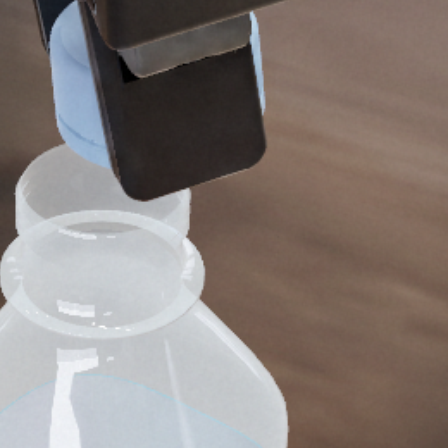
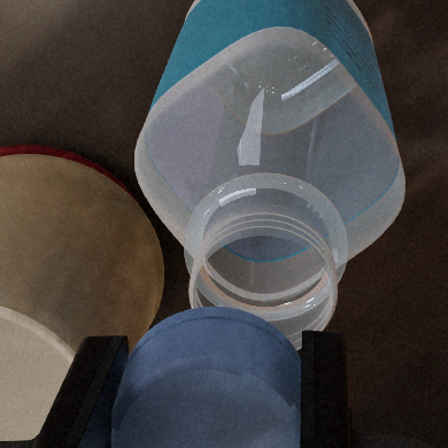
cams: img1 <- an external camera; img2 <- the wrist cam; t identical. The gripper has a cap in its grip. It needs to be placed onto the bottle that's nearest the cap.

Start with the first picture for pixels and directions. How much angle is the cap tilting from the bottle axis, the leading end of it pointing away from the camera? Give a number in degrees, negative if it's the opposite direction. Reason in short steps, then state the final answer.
Leading end at (160, 113)
10 mm back along its center line: (155, 58)
If it were straight, that would be at (162, 56)
The difference has a component of 1.0 px nearer to the camera
At about 3.68 px/mm, that's 1.0 / 3.68 = 0.3 mm
Its back end leans asin(0.3 / 10) = 2° that way, so its leading end points further from the camera
=> 2
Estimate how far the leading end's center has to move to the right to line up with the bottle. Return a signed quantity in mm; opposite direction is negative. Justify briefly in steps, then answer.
Leading end at (160, 113), bottle at (103, 188)
Gap along the axis ≈ 17.4 mm
Pushed straight on, it lands at (158, 208)
Its miss has a component of 55.8 px to the right
Scale that way ≈ 6.54 px/mm
Offset = 55.8 / 6.54 = 8.5 mm
=> -8.5
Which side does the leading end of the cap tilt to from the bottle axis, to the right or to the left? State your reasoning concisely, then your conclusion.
Leading end at (160, 113)
10 mm back along its center line: (155, 58)
If it were straight, that would be at (162, 56)
The difference has a component of 6.6 px to the left
At about 6.83 px/mm, that's 6.6 / 6.83 = 1.0 mm
Its back end leans asin(1.0 / 10) = 6° that way, so its leading end points to the right
=> right
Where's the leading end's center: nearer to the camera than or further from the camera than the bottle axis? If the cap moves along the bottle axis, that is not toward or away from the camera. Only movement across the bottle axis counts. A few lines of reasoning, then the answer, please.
The first picture: leading end at (160, 113), bottle at (103, 188)
The second picture: leading end at (215, 391), bottle at (263, 296)
Let g be the gap along the axis, d the offset away from the first picture's camera, and s the offset to the right in the first picture
s ≈ 8.5 mm
In the first picture it looks 11.2 mm out along the axis: 0.81 g + 0.58 d - 0.01 s = 11.2
In the second picture it looks -6.9 mm across the axis (right is positive): 0.97 d - 0.24 s = -6.9
Solving: g = 17.5 mm, d = -5.0 mm
=> nearer
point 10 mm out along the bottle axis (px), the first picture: (103, 134)
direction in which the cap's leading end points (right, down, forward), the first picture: [0.07, 0.82, 0.57]
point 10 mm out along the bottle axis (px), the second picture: (261, 329)
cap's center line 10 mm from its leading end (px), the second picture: (209, 428)
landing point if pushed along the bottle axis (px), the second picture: (223, 328)
